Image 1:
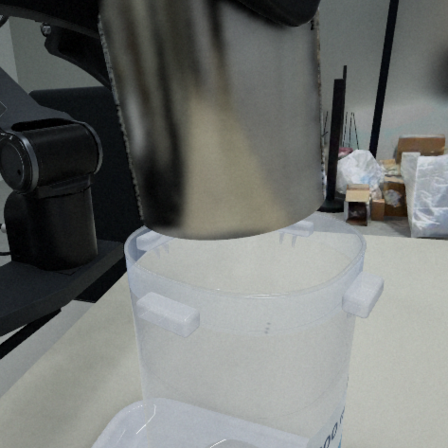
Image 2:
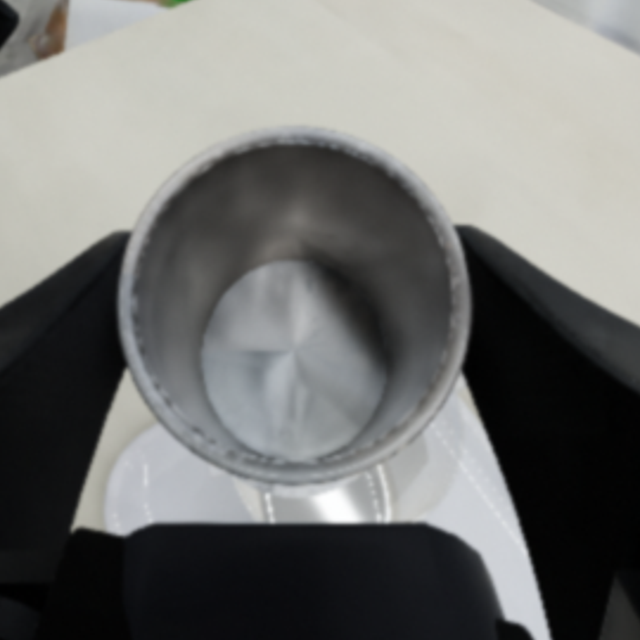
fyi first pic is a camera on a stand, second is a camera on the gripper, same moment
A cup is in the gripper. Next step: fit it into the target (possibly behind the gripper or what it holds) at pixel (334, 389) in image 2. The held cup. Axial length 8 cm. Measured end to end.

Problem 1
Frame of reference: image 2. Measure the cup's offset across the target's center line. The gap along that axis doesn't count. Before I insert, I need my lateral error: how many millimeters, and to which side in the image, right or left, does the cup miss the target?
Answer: 12.9 mm, left

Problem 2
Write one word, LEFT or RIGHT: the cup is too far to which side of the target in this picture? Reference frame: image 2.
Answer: LEFT

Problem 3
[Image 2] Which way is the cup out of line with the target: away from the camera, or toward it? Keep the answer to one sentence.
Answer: It is out of line away from the camera.

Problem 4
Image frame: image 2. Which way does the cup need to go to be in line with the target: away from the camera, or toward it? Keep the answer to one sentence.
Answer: It needs to go toward the camera.

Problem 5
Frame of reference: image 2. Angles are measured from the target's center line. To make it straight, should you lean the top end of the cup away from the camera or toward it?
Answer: away

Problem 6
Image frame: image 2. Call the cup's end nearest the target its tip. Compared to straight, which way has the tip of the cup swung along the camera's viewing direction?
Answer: Away from the camera
